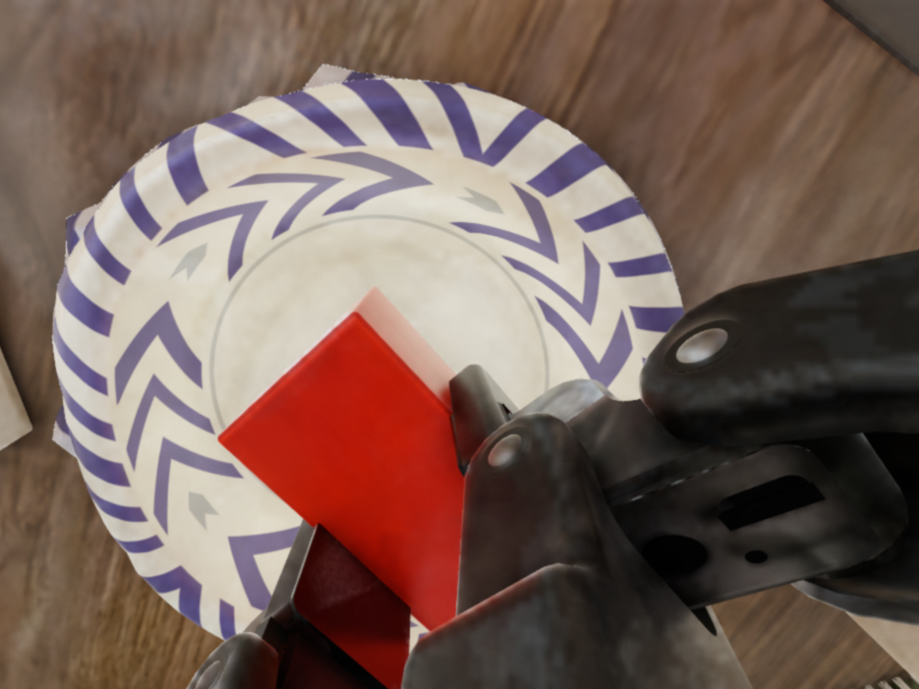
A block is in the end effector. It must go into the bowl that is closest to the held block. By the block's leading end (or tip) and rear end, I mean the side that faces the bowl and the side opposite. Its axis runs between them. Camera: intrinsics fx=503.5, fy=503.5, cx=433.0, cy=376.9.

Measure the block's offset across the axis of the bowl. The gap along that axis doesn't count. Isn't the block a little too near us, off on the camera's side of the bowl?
Yes
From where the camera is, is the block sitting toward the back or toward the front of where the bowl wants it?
front
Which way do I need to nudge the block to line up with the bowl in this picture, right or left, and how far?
Left, 8.3 mm
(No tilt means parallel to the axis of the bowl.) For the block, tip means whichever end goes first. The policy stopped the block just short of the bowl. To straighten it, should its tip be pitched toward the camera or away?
Its tip should be pitched toward the camera.
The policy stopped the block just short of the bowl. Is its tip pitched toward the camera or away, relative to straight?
Its tip is pitched away from the camera.
